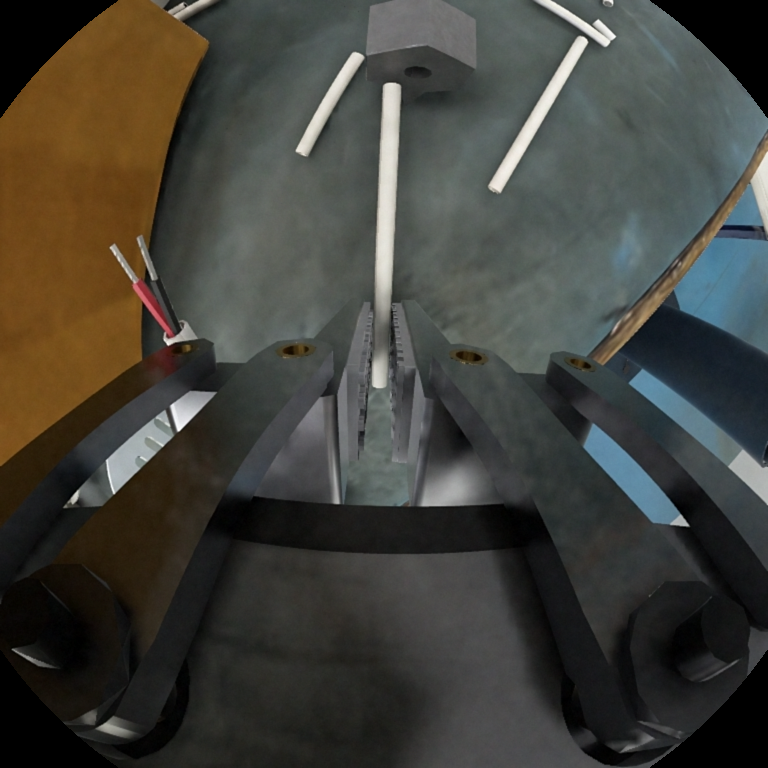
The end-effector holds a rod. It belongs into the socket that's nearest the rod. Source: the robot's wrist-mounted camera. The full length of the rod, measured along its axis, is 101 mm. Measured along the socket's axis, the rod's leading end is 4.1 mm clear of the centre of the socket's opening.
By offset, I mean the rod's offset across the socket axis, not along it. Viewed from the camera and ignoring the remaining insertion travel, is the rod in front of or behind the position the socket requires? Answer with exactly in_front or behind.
behind
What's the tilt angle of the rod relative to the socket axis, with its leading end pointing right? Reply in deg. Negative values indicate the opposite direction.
0
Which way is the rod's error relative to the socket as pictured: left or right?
Left
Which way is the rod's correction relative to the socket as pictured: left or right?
Right
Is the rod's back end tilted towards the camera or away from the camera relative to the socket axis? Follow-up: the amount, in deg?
Away, 2°
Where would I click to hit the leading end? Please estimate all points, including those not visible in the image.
(392, 86)
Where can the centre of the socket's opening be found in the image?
(417, 72)
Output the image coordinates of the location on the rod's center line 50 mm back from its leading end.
(385, 236)
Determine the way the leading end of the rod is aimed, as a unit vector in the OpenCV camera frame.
[0.04, -0.88, -0.47]
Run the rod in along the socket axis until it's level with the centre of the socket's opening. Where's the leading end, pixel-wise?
(392, 75)
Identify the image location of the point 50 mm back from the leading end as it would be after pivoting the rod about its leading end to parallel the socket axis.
(384, 236)
